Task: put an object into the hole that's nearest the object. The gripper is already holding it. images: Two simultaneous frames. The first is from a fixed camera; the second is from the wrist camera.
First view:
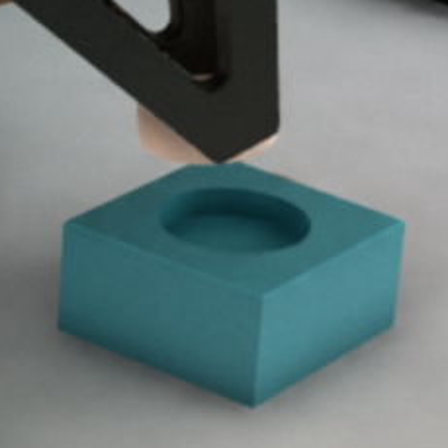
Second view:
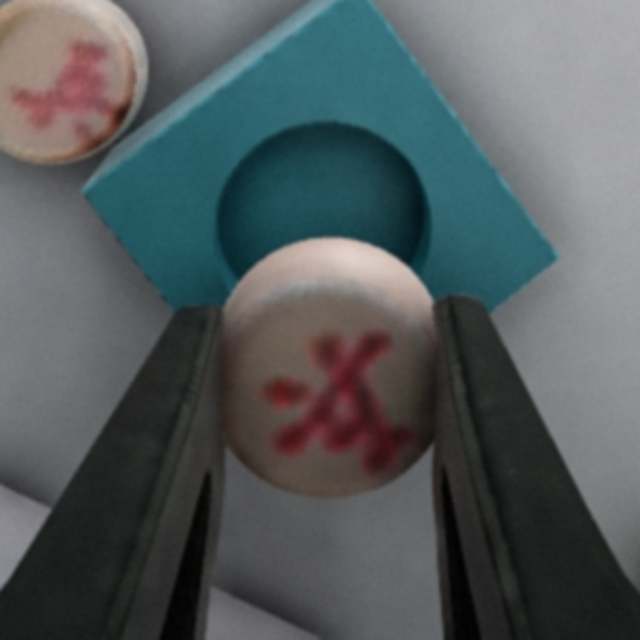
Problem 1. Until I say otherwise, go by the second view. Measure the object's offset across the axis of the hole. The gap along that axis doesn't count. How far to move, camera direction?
6.6 mm toward the camera.

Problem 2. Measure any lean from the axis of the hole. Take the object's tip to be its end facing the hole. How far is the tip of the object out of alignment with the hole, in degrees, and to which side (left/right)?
5 degrees, right

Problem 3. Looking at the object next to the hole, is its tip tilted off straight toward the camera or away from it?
Its tip is tilted off toward the camera.

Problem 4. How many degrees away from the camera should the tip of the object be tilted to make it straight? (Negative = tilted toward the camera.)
5°

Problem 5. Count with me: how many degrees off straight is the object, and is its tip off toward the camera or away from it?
5 degrees, toward the camera.
